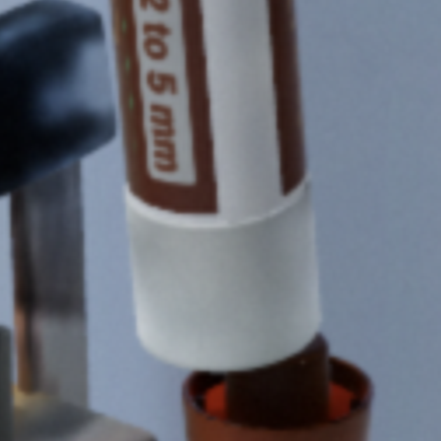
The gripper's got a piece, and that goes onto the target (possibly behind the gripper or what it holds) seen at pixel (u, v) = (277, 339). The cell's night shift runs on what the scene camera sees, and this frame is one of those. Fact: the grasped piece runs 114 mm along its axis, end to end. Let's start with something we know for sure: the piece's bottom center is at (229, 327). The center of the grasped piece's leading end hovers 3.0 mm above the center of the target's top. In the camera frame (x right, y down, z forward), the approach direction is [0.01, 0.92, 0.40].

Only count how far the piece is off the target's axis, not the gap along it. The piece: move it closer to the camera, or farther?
Farther
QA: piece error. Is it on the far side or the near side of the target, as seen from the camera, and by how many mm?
Near side, 4 mm
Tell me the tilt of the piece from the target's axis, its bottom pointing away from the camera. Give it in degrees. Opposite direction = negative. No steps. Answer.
4.0
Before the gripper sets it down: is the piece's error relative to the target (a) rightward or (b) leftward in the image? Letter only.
b
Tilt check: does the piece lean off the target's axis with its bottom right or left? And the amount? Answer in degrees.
3.8° right
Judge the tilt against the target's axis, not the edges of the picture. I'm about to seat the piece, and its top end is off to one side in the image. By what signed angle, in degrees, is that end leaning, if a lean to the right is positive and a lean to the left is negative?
-3.8°
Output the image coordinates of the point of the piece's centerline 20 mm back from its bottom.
(214, 143)
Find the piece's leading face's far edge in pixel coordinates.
(229, 284)
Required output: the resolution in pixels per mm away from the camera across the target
4.3
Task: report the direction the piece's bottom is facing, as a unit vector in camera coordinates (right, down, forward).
[0.08, 0.88, 0.46]
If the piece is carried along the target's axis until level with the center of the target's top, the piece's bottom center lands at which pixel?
(229, 355)
